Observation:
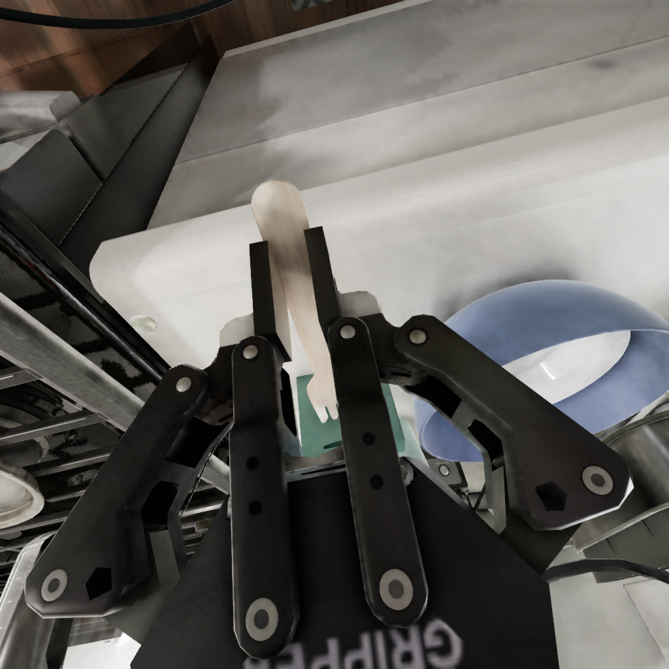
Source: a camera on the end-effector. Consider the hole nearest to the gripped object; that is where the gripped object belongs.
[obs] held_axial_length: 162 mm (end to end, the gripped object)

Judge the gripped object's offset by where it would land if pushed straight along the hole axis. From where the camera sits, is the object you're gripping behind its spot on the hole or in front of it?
Behind
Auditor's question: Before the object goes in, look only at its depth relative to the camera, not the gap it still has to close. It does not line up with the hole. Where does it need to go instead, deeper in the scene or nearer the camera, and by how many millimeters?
Nearer the camera, 9.9 mm
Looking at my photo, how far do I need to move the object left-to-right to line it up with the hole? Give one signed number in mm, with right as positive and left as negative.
-3.2 mm
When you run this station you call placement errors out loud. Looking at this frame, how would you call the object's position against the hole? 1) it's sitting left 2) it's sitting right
2
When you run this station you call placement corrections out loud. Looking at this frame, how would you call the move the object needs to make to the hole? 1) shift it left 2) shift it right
1
